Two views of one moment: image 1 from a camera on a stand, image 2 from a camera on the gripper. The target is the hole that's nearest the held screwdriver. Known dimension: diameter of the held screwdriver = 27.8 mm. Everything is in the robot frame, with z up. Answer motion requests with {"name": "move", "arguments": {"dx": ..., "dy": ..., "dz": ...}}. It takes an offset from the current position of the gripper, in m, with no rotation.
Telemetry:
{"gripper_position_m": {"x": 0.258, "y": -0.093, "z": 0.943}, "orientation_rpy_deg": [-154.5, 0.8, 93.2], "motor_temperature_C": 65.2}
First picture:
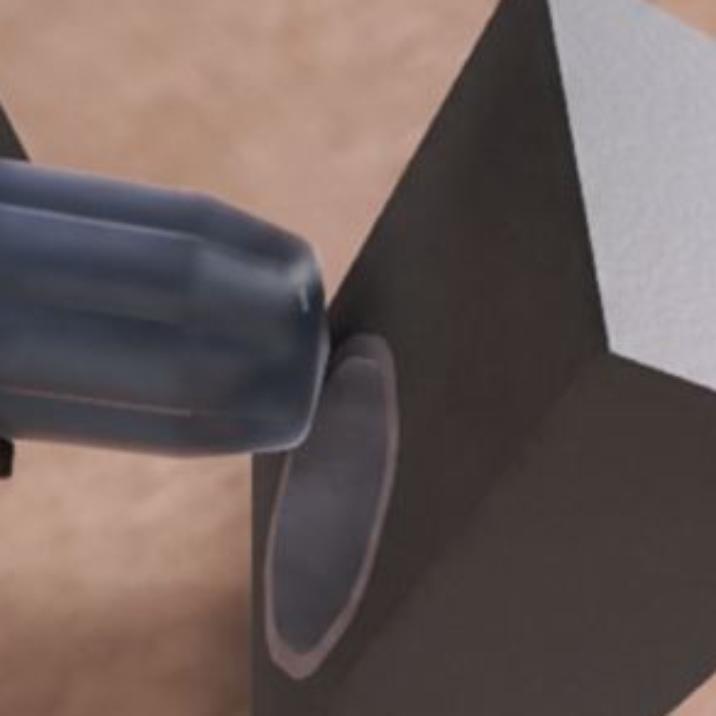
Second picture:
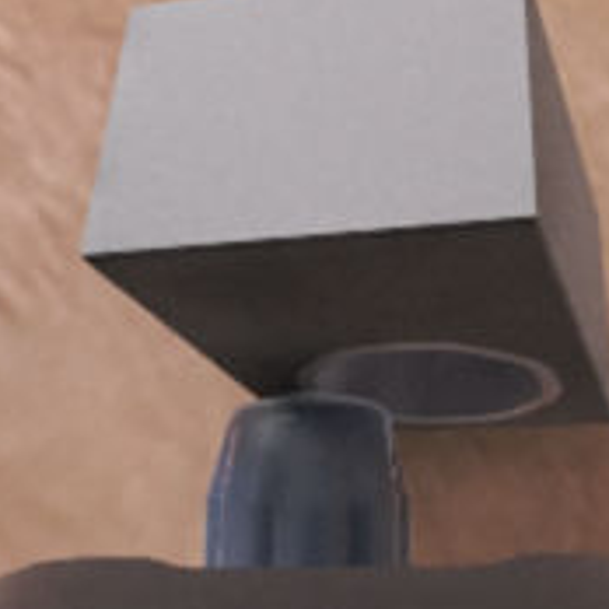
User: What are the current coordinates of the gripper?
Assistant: {"x": 0.258, "y": -0.093, "z": 0.943}
